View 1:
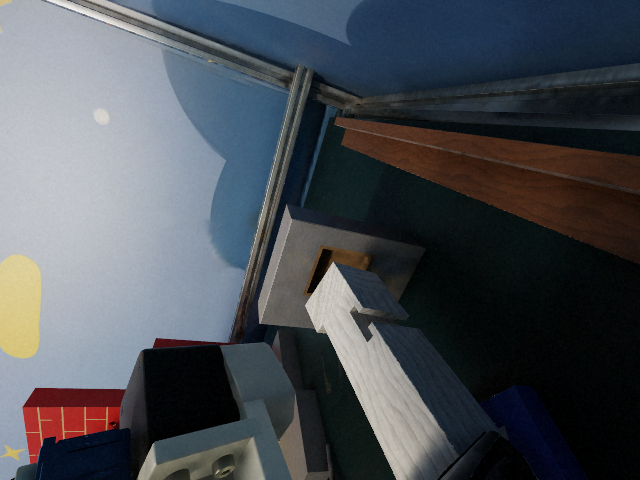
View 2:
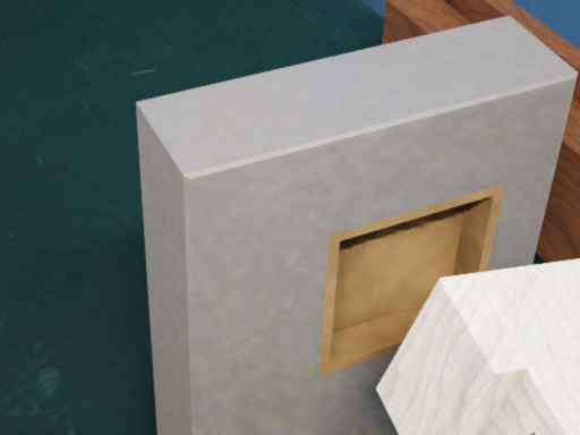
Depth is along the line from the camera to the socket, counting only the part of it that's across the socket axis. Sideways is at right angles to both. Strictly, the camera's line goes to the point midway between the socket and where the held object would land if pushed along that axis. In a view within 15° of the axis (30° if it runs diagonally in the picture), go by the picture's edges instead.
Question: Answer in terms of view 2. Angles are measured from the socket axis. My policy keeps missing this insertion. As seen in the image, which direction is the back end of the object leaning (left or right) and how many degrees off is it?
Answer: Left, 8 degrees
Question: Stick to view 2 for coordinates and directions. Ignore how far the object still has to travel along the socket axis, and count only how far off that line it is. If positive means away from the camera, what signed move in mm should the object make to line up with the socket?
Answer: +4.2 mm
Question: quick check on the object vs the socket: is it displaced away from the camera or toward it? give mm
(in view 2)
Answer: toward the camera, 4.2 mm
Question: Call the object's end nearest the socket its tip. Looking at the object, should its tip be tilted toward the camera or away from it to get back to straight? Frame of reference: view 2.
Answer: away
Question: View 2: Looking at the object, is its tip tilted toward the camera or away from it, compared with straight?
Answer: toward
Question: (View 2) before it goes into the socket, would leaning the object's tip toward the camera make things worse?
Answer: yes
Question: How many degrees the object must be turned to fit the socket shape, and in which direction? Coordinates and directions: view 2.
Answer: 11° counterclockwise
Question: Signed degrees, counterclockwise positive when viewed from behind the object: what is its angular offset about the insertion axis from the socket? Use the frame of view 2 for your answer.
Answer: -11
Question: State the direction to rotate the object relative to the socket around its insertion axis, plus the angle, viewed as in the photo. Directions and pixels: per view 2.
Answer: counterclockwise, 11°
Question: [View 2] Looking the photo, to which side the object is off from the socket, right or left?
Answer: Right
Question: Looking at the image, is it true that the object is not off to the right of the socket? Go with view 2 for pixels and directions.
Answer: No
